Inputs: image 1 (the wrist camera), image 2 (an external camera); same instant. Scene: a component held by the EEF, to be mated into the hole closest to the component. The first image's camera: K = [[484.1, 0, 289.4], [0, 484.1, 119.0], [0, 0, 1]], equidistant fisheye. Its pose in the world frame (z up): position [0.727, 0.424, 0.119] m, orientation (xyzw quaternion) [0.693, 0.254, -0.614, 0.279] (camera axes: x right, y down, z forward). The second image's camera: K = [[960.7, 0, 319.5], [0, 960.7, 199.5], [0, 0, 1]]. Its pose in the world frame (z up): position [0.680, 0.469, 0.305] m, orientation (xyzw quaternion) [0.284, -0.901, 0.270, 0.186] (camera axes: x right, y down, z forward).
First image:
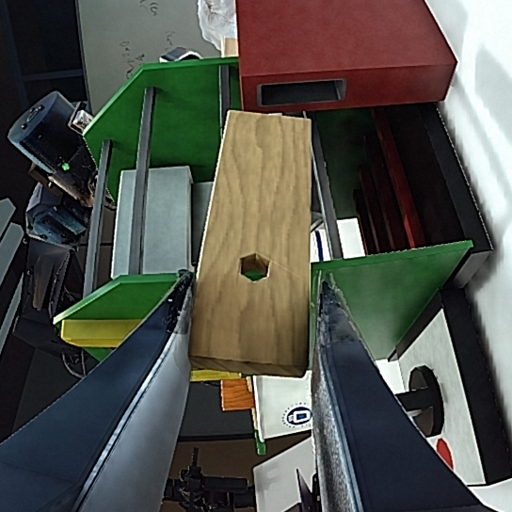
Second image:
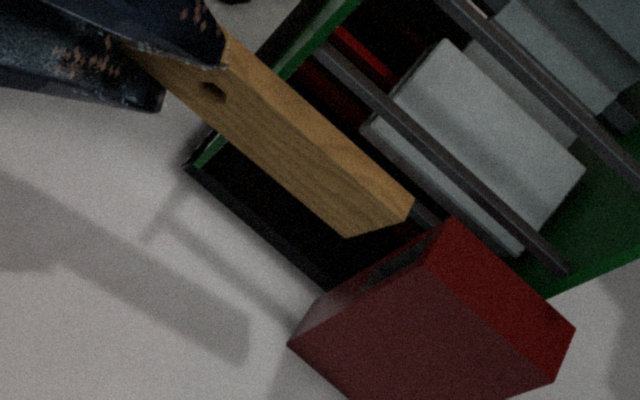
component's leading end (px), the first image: (268, 122)
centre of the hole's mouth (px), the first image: (302, 92)
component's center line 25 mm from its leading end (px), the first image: (263, 180)
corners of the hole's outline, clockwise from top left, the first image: (260, 85), (343, 79), (340, 99), (261, 105)
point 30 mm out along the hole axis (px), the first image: (315, 163)
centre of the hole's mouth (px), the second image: (394, 265)
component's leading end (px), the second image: (380, 219)
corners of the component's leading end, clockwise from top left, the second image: (357, 217), (417, 198), (405, 222), (345, 240)
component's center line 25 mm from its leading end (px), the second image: (311, 160)
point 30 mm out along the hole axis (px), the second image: (314, 193)
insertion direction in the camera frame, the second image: [0.74, 0.66, 0.14]
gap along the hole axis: 13.7 mm
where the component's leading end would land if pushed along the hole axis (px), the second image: (417, 253)
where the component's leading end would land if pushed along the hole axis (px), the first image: (265, 92)

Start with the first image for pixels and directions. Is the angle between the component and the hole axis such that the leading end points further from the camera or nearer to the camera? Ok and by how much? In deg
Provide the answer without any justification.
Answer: 9.5° further

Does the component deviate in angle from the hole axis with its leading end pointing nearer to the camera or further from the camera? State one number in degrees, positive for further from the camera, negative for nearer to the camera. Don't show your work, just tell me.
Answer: +9.5

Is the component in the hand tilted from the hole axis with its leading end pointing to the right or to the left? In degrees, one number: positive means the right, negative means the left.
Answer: +7.6

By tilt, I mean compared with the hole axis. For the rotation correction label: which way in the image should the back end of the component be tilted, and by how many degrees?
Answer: Right, 7.6°

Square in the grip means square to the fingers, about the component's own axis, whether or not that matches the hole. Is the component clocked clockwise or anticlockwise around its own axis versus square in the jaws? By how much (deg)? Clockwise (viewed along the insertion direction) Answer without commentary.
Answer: 5.5° clockwise

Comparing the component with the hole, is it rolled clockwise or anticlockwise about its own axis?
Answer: clockwise

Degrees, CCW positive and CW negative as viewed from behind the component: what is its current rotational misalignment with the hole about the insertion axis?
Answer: -6.1°

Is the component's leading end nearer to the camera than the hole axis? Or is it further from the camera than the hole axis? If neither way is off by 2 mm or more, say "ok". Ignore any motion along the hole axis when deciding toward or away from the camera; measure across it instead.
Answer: nearer

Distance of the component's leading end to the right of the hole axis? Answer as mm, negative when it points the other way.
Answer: -12.2

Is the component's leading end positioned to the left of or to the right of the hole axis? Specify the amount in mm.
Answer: 12.2 mm left

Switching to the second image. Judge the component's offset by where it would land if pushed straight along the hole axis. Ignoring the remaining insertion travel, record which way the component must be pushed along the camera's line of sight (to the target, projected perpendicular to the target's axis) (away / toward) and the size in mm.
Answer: Away, 10.7 mm
